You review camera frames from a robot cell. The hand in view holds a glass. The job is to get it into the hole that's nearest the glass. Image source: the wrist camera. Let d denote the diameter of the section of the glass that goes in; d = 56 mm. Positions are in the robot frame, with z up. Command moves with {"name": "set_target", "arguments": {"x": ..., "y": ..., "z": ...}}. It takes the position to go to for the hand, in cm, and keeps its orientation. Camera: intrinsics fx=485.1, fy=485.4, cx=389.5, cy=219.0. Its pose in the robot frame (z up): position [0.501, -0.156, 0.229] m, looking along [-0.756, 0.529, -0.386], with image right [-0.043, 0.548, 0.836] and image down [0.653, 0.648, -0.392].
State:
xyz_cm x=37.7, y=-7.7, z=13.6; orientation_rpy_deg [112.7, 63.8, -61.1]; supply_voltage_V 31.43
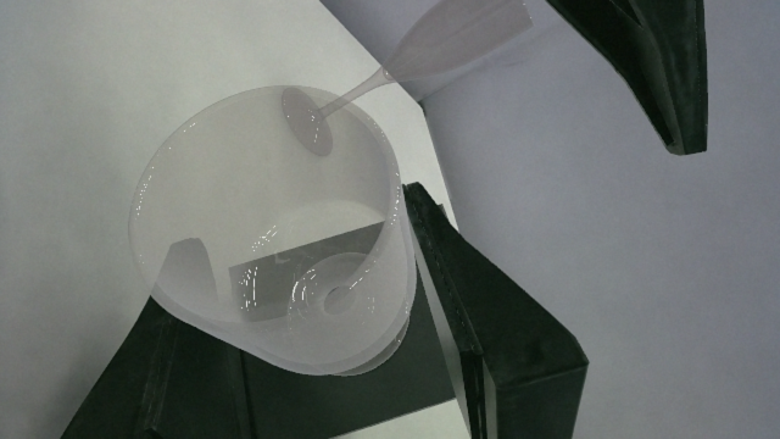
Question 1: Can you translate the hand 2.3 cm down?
{"name": "set_target", "arguments": {"x": 37.7, "y": -7.7, "z": 11.3}}
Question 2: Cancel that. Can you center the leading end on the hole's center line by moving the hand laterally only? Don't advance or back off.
{"name": "set_target", "arguments": {"x": 37.4, "y": -7.9, "z": 13.5}}
